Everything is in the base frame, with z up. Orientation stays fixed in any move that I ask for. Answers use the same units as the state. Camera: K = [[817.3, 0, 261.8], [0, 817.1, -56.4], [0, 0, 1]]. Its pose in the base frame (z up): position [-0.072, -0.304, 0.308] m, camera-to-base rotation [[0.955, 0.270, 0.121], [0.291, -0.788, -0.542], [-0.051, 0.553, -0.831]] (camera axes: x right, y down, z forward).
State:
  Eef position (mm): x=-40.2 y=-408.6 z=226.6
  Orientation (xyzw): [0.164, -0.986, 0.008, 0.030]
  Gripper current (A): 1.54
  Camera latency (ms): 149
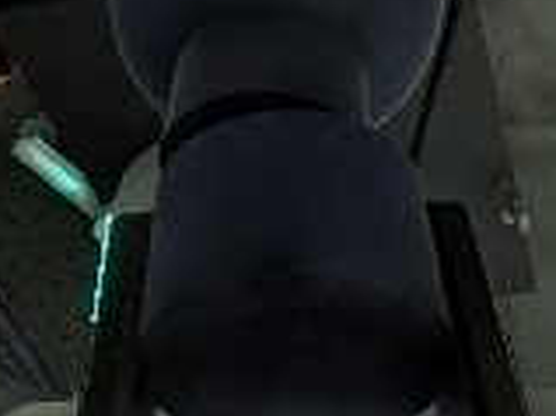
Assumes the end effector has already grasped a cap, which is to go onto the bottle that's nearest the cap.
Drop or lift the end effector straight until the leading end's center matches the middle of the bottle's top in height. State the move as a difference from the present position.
x=0.0 y=0.0 z=-9.2
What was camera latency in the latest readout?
149 ms
